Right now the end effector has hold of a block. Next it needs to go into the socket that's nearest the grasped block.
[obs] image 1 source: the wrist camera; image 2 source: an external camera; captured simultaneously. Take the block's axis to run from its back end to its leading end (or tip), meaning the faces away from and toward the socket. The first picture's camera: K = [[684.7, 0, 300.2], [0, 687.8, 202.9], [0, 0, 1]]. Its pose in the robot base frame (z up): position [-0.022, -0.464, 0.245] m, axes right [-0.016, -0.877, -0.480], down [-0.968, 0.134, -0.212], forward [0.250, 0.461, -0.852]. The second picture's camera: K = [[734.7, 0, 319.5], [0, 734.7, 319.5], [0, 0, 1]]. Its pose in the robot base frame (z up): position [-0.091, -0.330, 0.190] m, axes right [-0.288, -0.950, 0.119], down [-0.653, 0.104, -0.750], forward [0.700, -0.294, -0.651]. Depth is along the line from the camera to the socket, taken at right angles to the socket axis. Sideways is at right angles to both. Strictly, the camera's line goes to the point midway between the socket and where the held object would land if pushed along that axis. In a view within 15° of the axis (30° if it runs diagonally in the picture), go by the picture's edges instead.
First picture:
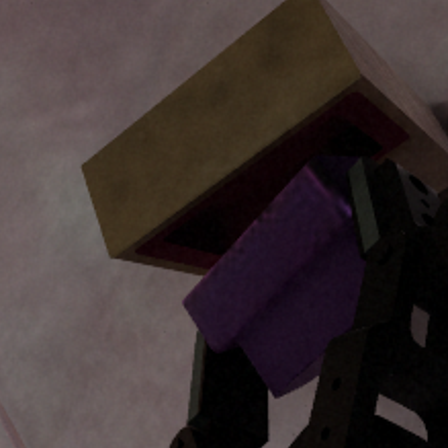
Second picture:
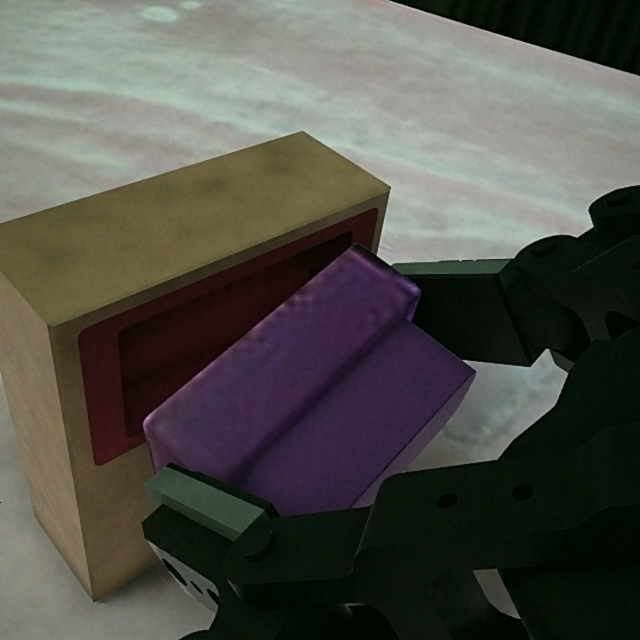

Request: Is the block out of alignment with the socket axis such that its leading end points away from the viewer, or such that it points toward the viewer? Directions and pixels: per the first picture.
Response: Toward
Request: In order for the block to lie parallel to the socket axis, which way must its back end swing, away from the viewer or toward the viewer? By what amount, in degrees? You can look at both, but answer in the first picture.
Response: Toward, 5°
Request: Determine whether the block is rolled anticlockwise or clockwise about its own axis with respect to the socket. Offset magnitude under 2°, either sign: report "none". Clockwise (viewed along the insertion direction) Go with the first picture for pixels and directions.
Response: Anticlockwise
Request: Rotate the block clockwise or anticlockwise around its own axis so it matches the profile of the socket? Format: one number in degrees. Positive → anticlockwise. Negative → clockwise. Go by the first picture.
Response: -11
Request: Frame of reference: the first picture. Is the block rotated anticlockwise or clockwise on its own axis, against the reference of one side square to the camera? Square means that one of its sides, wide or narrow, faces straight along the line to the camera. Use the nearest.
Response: Anticlockwise
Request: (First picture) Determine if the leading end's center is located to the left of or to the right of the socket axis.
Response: Left
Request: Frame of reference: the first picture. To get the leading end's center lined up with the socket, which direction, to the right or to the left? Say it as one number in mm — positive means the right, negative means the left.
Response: 4.6
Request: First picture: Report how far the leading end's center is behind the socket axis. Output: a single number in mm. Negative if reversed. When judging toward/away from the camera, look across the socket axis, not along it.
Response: 0.6
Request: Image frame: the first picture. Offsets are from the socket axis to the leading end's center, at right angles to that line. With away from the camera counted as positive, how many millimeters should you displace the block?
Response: -0.6 mm
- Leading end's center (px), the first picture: [274, 230]
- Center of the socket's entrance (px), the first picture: [274, 193]
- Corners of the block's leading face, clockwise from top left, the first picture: [314, 154], [370, 157], [244, 288], [178, 303]
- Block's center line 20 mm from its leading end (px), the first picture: [313, 284]
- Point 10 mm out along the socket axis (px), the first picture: [287, 221]
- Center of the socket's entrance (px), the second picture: [245, 330]
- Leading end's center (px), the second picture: [259, 360]
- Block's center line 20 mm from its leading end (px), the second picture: [326, 417]
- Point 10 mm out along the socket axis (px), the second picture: [272, 354]
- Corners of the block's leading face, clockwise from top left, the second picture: [141, 420], [359, 238], [342, 318], [155, 485]
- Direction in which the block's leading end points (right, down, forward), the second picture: [-0.75, -0.59, 0.31]
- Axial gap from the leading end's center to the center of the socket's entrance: 10.7 mm
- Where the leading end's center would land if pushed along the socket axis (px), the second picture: [229, 333]
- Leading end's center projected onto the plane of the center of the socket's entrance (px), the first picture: [261, 200]
